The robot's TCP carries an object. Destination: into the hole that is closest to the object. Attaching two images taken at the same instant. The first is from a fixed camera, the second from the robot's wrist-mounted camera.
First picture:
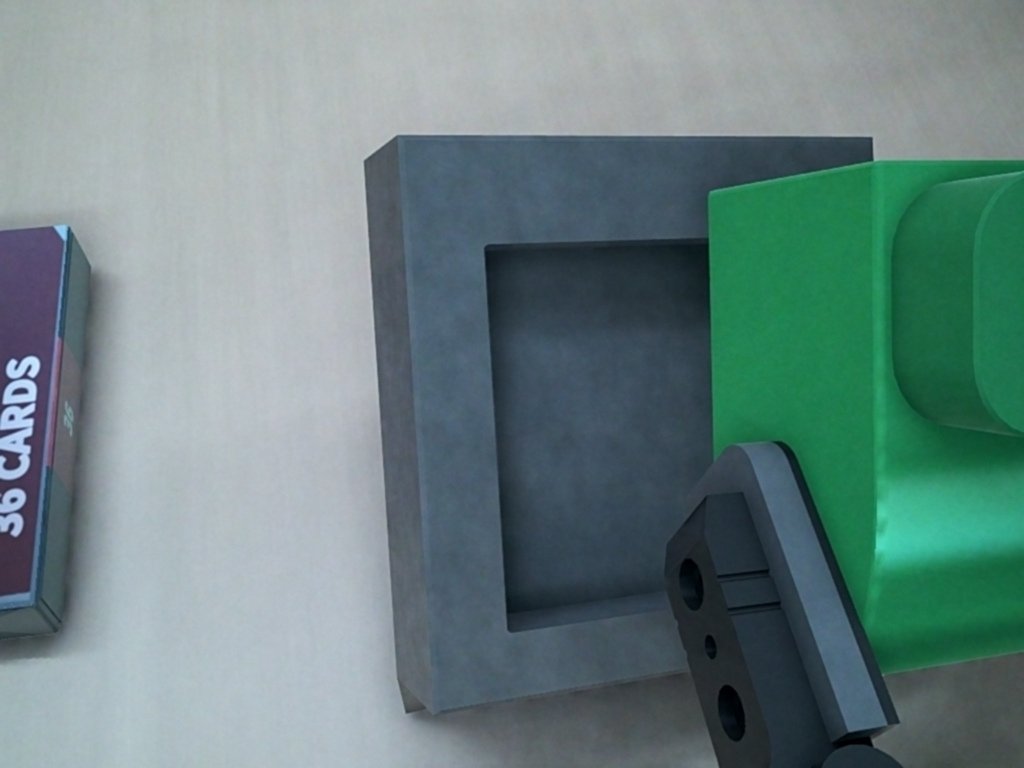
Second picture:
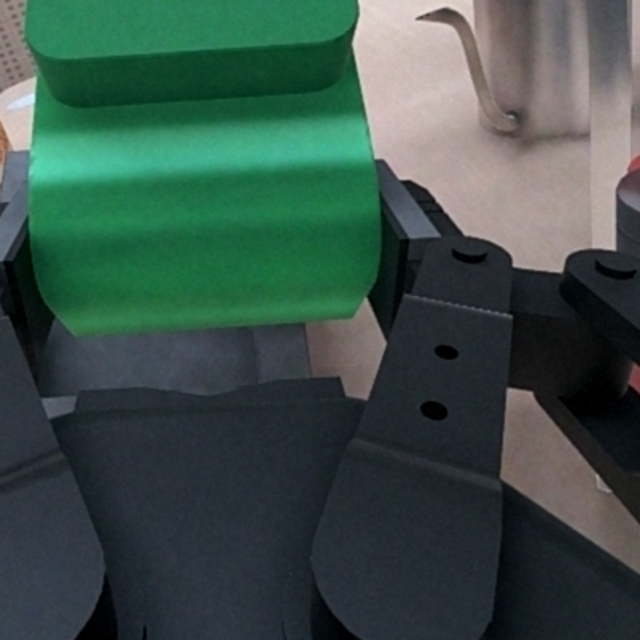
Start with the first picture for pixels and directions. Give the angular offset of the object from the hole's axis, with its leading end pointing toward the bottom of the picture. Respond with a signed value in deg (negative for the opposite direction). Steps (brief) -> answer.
Leading end at (897, 400)
20 mm back along its center line: (993, 413)
If it were straight, that would be at (996, 405)
The difference has a component of 8.7 px toward the bottom of the picture
At about 7.55 px/mm, that's 8.7 / 7.55 = 1.2 mm
Its rear end leans asin(1.2 / 20) = 3° that way, so its leading end points toward the top of the picture
Answer: -3
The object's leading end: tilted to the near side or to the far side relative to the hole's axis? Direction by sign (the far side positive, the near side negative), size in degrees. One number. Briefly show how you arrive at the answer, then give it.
If it were straight, the object would be seen about 38° from end-on
It's seen about 37° from end-on
Its rear end leans 38 - 37 = 1° to the near side, so its leading end points to the far side
Answer: 1
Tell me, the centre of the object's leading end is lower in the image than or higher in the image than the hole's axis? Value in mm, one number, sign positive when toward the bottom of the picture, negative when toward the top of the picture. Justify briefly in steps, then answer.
Leading end at (897, 400), hole at (669, 424)
Gap along the axis ≈ 36.1 mm
Pushed straight in, it lands at (765, 394)
Its miss has a component of 36.2 px toward the top of the picture
Scale that way ≈ 5.7 px/mm
Offset = 36.2 / 5.7 = 6.4 mm
Answer: -6.4
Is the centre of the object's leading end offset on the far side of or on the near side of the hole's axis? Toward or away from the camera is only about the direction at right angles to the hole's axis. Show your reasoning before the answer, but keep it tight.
The first picture: leading end at (897, 400), hole at (669, 424)
The second picture: leading end at (206, 203), hole at (142, 281)
Let g be the gap along the axis, d the offset away from the first picture's camera, and s the offset downward in the first picture
s ≈ -6.4 mm
In the first picture it looks 33.1 mm out along the axis: 0.47 g + 0.88 d + 0.03 s = 33.1
In the second picture it looks 14.0 mm out along the axis: 0.41 g - 0.33 d - 0.85 s = 14.0
Solving: g = 35.9 mm, d = 18.7 mm
Answer: far side
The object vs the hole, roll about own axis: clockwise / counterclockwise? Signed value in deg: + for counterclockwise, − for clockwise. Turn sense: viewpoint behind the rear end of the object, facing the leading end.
0
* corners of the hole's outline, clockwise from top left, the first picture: (483, 244), (816, 234), (833, 584), (507, 633)
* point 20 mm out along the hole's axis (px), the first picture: (729, 430)
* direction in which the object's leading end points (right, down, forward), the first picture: [-0.32, -0.07, 0.95]
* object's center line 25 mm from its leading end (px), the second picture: (201, 147)
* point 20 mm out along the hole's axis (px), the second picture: (134, 251)
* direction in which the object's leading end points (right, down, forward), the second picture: [0.03, 0.43, 0.90]
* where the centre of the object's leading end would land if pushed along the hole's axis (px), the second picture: (208, 265)
